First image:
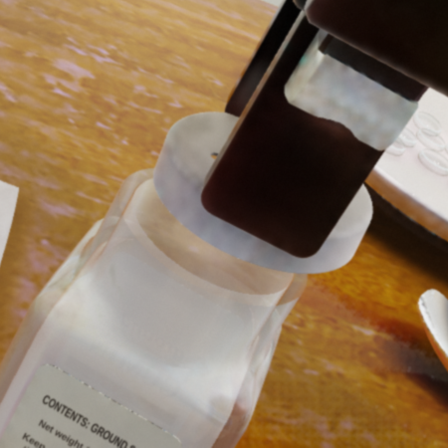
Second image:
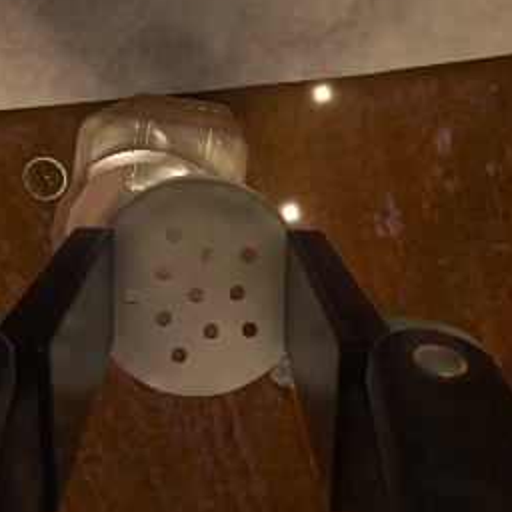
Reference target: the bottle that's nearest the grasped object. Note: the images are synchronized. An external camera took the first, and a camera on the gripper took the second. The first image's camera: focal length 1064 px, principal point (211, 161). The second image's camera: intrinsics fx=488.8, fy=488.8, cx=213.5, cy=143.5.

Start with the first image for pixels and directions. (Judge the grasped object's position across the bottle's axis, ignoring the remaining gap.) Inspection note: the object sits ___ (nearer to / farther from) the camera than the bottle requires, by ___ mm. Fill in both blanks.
Farther from, 11.6 mm
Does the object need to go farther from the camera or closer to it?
Closer to the camera, by 11.6 mm.
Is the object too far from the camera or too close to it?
Too far from the camera, by 11.6 mm.
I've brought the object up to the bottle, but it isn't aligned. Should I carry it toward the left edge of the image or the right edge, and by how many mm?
The left edge, 3.9 mm
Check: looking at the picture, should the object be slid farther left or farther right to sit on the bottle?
Farther left
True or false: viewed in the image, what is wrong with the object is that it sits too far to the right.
True
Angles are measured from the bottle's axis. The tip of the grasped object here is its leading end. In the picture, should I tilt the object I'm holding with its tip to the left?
Yes
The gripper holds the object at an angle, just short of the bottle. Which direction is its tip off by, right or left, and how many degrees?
Right, 7 degrees
